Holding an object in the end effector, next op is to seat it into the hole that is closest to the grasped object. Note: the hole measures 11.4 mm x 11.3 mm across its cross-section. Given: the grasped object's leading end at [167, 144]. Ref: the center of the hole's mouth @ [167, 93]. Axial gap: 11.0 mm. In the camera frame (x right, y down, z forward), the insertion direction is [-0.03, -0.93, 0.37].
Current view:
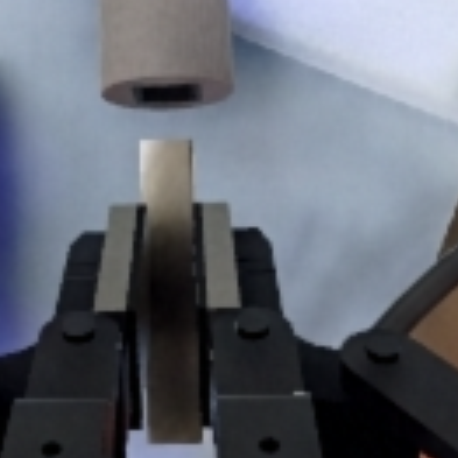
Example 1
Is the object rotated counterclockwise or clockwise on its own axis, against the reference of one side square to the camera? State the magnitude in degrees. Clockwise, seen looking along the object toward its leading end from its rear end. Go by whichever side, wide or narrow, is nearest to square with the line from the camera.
Unclear from this view: somewhere between 18.0 deg clockwise and 14.0 deg counterclockwise. A closer look or another angle would help.
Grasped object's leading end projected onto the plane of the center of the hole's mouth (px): [165, 90]
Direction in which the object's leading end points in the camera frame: [-0.03, -0.93, 0.36]
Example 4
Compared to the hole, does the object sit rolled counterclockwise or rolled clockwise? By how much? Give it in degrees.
Unclear from this view: somewhere between 10.0 deg clockwise and 22.0 deg counterclockwise. A closer look or another angle would help.
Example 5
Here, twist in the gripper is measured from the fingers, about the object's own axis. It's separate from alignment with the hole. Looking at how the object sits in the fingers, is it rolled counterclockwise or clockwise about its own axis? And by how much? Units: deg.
Hard to tell from this view: somewhere between 7.0 deg clockwise and 25.0 deg counterclockwise. I'd look again from closer, or from another side.
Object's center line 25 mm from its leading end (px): [171, 275]
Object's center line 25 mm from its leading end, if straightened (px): [172, 274]
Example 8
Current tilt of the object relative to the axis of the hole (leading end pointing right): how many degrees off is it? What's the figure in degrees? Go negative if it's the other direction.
0.1
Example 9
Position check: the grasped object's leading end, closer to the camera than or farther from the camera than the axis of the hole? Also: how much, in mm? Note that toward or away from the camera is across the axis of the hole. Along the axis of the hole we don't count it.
Can't tell exactly from this view: somewhere between 10.0 mm closer and 2.0 mm farther. A closer look or another angle would help.
